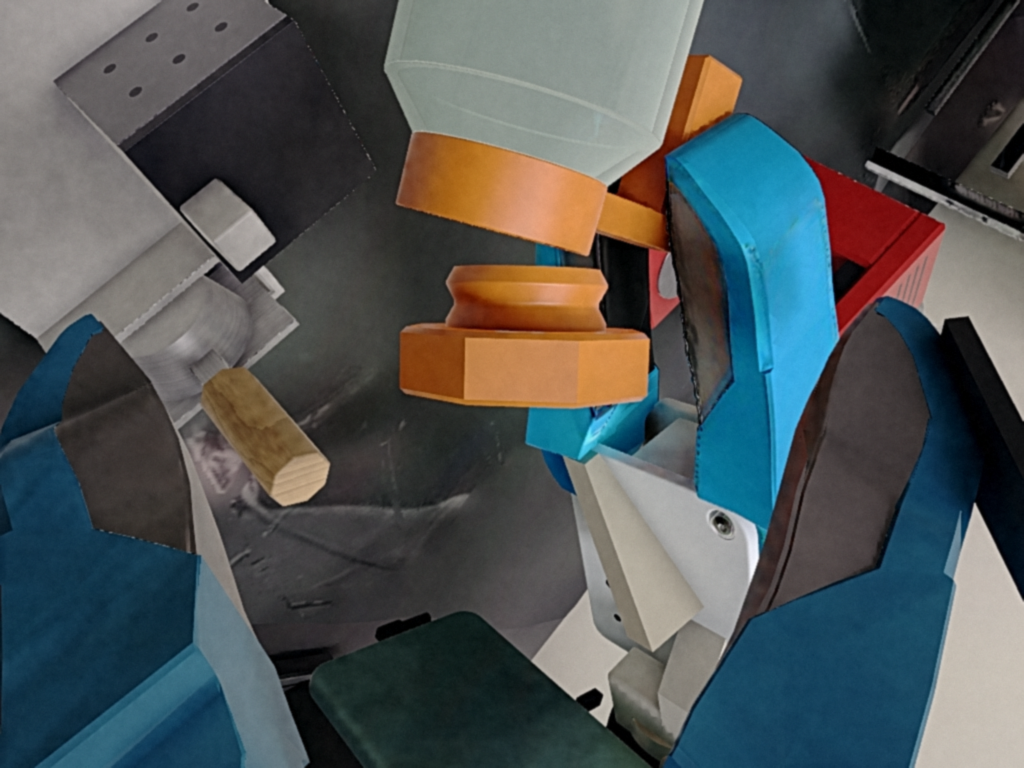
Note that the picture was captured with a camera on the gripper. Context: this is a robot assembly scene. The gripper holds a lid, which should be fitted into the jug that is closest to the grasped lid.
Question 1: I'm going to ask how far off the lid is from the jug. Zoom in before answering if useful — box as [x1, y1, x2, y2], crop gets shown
[410, 90, 850, 530]
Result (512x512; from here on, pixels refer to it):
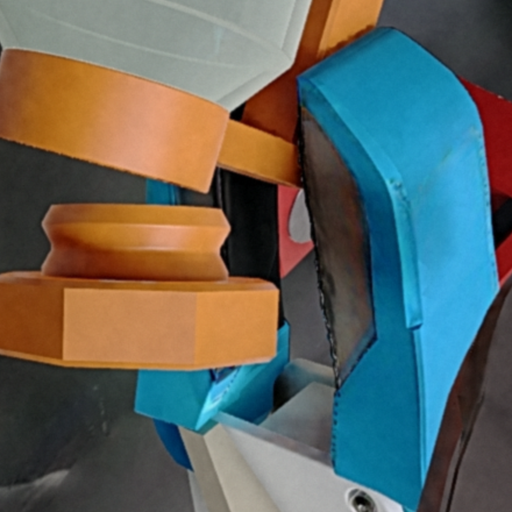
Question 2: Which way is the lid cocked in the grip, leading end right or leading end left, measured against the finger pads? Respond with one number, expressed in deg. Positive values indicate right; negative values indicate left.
2
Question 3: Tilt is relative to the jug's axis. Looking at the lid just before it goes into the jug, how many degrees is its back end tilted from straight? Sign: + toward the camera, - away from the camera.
+4°
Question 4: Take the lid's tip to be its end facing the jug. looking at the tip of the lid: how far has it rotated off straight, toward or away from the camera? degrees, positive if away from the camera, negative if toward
+4°
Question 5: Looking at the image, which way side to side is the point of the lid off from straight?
Left
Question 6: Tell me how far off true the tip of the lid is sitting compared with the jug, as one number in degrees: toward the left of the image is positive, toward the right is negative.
13°
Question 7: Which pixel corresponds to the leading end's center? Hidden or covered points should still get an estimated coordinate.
(136, 208)
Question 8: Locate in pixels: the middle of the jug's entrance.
(96, 163)
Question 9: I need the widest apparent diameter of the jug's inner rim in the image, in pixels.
182 px
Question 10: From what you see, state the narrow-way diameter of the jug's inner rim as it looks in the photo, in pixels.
0 px
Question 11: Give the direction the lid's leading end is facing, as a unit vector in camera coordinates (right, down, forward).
[0.03, -0.99, -0.11]
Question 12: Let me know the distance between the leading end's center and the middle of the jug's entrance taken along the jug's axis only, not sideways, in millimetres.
5.2 mm
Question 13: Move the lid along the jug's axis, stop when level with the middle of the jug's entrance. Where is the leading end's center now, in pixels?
(144, 176)
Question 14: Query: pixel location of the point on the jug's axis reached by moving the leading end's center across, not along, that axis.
(88, 192)
